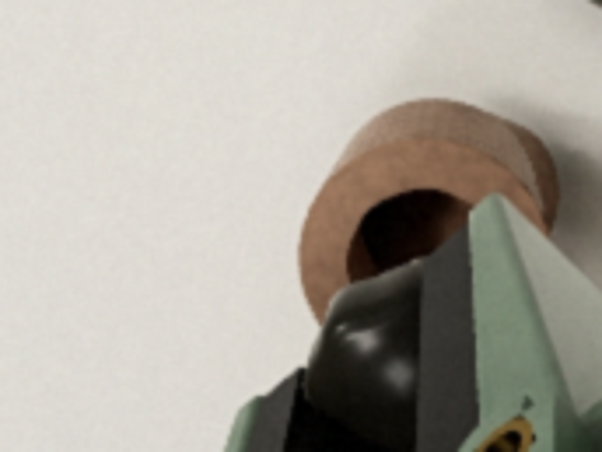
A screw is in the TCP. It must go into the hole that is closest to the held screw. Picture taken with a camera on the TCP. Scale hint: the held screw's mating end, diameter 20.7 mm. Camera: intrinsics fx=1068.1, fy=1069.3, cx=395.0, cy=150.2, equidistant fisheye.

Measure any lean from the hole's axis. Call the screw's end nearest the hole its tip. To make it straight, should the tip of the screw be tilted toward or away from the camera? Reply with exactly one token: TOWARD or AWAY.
AWAY

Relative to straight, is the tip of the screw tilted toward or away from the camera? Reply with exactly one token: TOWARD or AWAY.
TOWARD
